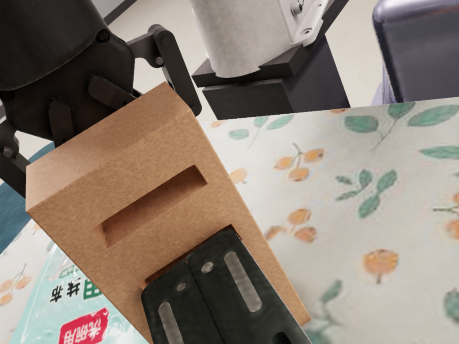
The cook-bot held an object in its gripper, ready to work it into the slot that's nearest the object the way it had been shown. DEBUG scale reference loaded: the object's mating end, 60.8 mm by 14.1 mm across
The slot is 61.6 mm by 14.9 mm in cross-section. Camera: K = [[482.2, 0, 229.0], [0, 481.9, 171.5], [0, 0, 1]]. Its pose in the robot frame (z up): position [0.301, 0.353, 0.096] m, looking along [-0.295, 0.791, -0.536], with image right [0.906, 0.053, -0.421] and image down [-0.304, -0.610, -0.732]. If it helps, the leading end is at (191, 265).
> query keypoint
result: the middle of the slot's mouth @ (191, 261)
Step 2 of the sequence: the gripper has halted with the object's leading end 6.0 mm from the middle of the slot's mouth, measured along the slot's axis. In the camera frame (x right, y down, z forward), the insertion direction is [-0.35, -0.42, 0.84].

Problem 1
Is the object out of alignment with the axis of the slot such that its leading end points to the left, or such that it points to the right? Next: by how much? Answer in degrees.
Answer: 0°
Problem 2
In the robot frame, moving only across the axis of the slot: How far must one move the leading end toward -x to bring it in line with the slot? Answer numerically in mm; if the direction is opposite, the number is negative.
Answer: -1
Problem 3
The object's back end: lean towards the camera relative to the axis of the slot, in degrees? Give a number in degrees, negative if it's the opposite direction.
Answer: 2
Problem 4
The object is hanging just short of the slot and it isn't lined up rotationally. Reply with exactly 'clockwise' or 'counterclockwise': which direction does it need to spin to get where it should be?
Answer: clockwise
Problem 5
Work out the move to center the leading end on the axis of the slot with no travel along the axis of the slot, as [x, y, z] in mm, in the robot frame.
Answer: [0.7, 0.3, -2.5]
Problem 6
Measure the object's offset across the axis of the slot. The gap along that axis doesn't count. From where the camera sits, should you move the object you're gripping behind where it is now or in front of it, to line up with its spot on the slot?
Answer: Behind
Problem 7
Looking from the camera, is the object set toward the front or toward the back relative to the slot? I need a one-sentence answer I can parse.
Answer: It is set toward the front.
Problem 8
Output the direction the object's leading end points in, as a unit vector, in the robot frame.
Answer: [-0.44, 0.90, -0.04]
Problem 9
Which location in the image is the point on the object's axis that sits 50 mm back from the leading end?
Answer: (219, 325)
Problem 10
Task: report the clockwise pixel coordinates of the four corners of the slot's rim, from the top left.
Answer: (137, 283), (231, 222), (242, 239), (151, 299)
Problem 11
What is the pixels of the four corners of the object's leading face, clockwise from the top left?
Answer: (143, 288), (225, 227), (237, 243), (157, 302)
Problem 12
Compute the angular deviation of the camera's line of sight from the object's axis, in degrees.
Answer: 37°
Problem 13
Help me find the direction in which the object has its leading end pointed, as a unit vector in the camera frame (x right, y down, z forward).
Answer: [-0.33, -0.39, 0.86]
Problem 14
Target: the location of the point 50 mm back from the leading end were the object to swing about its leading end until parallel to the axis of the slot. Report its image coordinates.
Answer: (221, 328)
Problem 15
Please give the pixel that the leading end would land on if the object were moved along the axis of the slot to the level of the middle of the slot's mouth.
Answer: (188, 259)
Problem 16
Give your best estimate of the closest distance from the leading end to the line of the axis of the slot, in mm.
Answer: 3 mm
